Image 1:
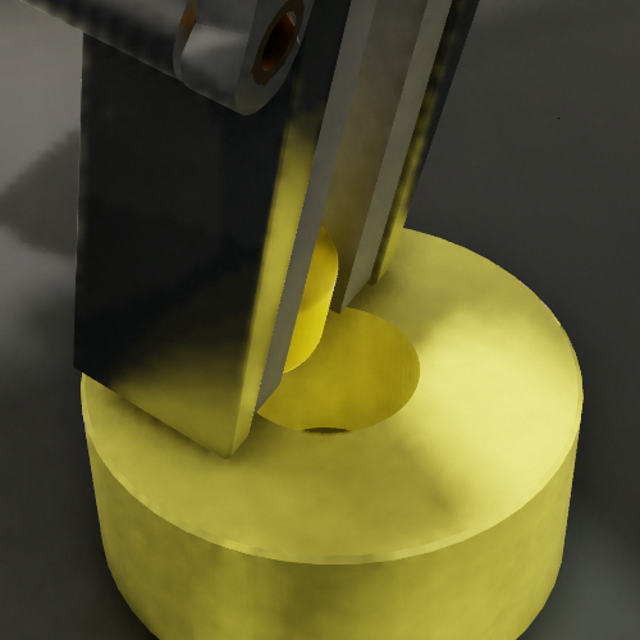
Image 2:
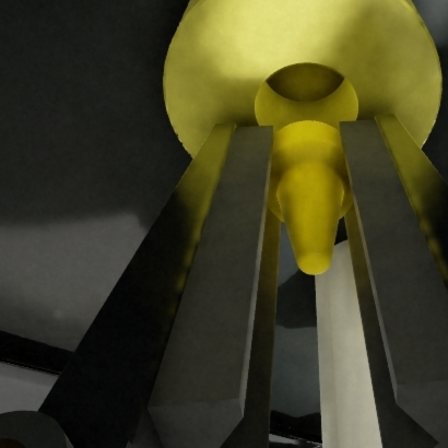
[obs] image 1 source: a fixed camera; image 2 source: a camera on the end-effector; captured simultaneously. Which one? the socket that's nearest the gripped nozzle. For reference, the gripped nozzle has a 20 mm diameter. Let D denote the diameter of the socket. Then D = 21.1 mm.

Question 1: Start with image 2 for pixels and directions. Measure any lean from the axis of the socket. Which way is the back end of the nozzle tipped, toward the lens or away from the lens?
Toward the lens

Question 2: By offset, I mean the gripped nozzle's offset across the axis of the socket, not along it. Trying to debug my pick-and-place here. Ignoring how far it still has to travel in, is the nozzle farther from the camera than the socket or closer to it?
Farther

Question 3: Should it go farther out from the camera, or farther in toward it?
Farther in toward the camera, 11.8 mm.

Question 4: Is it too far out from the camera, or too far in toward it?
Too far out from the camera, 11.8 mm.
